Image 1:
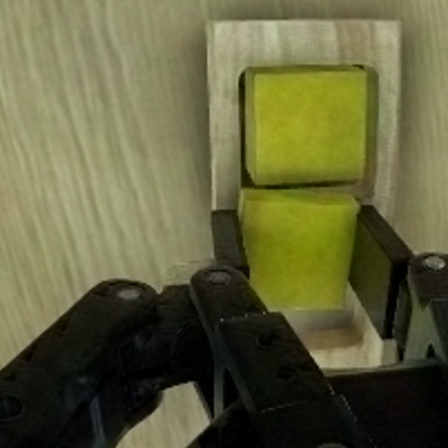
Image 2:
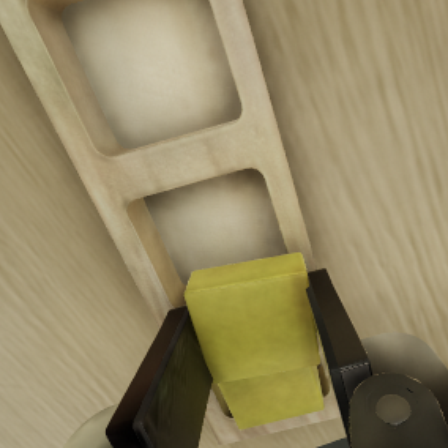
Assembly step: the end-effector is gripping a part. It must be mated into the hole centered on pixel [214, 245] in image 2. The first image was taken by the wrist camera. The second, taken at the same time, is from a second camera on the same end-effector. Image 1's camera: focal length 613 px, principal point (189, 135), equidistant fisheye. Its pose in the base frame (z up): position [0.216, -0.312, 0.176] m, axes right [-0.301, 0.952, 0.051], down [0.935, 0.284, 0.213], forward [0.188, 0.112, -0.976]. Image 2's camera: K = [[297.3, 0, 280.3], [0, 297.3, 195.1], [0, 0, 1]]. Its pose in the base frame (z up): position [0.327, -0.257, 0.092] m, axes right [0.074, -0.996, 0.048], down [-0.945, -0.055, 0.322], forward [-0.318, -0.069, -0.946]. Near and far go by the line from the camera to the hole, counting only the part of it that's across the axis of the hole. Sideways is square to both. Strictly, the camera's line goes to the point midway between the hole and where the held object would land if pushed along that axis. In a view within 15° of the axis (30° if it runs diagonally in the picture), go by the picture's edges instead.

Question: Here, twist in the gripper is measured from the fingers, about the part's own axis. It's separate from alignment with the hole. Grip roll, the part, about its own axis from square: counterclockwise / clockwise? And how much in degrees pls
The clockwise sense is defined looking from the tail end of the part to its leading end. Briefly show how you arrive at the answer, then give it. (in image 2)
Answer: Across its leading end, its midline runs from (204, 314) to (308, 295)
Square in the fingers, that would run from (206, 318) to (307, 291)
So it's rolled about 6° clockwise
Answer: clockwise, 6°
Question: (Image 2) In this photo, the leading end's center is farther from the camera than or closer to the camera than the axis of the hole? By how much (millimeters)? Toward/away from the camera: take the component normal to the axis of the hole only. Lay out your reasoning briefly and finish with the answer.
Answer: Image 2: leading end at (256, 305), hole at (214, 245)
Image 1: leading end at (289, 242), hole at (306, 298)
Let g be the gap along the axis, d the offset away from image 2's camera, and s the offset to the right in image 2
s ≈ 15.1 mm
In image 2 it looks 13.2 mm out along the axis: 0.49 g + 0.86 d - 0.15 s = 13.2
In image 1 it looks -16.3 mm out along the axis: 0.51 g - 0.54 d - 0.67 s = -16.3
Solving: g = 4.3 mm, d = 15.5 mm
Answer: farther, 15.5 mm
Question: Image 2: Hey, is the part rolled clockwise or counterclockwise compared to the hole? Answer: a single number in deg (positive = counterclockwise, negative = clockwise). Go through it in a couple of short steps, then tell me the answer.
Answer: Across its leading end, its midline runs from (204, 314) to (308, 295)
Matched to the hole, that would run from (206, 319) to (307, 291)
So it's rolled about 6° clockwise
Answer: -6
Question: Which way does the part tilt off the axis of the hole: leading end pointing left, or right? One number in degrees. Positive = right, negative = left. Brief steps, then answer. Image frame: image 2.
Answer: Leading end at (256, 305)
10 mm back along its center line: (256, 330)
If it were straight, that would be at (255, 330)
The difference has a component of 0.9 px right
At about 3.74 px/mm, that's 0.9 / 3.74 = 0.2 mm
Its tail end leans asin(0.2 / 10) = 1° that way, so its leading end points left
Answer: -1
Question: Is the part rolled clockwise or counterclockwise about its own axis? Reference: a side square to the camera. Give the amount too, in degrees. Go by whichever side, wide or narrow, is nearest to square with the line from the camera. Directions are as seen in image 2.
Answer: counterclockwise, 11°
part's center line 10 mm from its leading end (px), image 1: (296, 256)
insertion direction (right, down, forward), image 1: [-0.05, -0.21, 0.98]
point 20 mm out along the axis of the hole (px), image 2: (200, 287)
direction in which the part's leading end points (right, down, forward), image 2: [-0.07, -0.32, 0.94]
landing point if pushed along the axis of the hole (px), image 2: (257, 296)
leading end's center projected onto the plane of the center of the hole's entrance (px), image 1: (286, 237)
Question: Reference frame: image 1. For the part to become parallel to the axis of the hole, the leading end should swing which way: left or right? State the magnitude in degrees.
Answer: left, 1°
